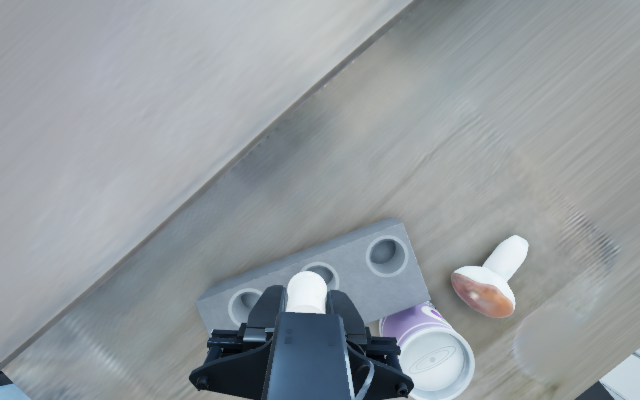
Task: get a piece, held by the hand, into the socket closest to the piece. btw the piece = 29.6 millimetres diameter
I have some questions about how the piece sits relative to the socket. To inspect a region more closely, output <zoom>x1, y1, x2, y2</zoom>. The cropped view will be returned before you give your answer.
<zoom>270, 240, 370, 340</zoom>
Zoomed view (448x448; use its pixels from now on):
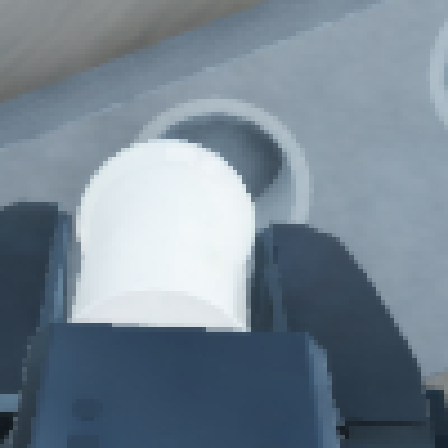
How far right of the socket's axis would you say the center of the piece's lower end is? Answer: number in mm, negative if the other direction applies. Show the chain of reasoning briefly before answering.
Leading end at (166, 222), socket at (215, 191)
Gap along the axis ≈ 30.0 mm
Pushed straight in, it lands at (171, 161)
Its miss has a component of 44.5 px left
Scale that way ≈ 5.18 px/mm
Offset = 44.5 / 5.18 = 8.6 mm
So: -8.6
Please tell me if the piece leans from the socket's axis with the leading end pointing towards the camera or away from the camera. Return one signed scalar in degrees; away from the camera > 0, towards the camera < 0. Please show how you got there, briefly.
If it were straight, the piece would be seen about 22° from end-on
It's seen about 26° from end-on
Its rear end leans 26 - 22 = 4° away from the camera, so its leading end points towards the camera
So: -4
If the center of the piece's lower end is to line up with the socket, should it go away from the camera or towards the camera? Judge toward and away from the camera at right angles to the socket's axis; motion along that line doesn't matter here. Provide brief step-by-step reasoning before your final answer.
Leading end at (166, 222), socket at (215, 191)
Gap along the axis ≈ 30.0 mm
Pushed straight in, it lands at (171, 161)
Its miss has a component of 28.7 px towards the camera
Scale that way ≈ 5.05 px/mm
Offset = 28.7 / 5.05 = 5.7 mm
So: away
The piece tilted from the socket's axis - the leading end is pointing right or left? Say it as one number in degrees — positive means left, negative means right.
0
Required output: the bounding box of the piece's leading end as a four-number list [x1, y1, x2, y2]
[79, 139, 253, 304]
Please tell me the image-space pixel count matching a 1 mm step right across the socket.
5.2
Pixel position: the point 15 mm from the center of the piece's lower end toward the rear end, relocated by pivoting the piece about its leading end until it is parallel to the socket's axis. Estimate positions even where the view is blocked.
(163, 260)
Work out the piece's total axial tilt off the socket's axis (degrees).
4
